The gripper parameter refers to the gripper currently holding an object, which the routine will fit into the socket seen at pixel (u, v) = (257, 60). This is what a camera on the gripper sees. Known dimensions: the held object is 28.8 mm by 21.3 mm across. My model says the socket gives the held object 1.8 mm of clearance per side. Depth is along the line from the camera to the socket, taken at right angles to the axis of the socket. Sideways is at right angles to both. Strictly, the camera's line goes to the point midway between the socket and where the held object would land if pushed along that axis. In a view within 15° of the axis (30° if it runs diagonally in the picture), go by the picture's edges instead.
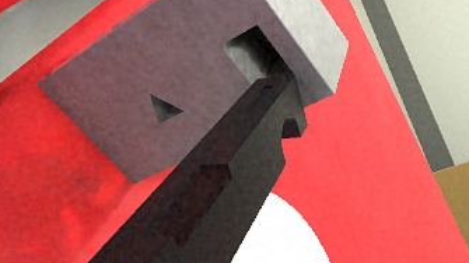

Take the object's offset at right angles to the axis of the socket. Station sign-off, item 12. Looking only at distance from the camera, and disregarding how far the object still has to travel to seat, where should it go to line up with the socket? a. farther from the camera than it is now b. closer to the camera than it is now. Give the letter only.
b

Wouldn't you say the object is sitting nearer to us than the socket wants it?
No

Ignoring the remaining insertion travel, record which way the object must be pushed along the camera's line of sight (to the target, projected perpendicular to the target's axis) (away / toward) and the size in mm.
Toward, 13.0 mm

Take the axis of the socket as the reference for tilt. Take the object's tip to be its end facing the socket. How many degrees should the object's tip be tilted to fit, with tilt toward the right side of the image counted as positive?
-7°

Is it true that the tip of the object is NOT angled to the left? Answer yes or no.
yes

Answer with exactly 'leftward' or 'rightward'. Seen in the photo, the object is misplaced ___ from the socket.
rightward

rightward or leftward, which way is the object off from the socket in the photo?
rightward

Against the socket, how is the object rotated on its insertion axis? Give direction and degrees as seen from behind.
Clockwise 19°

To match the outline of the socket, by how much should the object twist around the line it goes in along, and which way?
Anticlockwise, 19°.

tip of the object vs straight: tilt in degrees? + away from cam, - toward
+5°

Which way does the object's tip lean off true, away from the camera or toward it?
Away
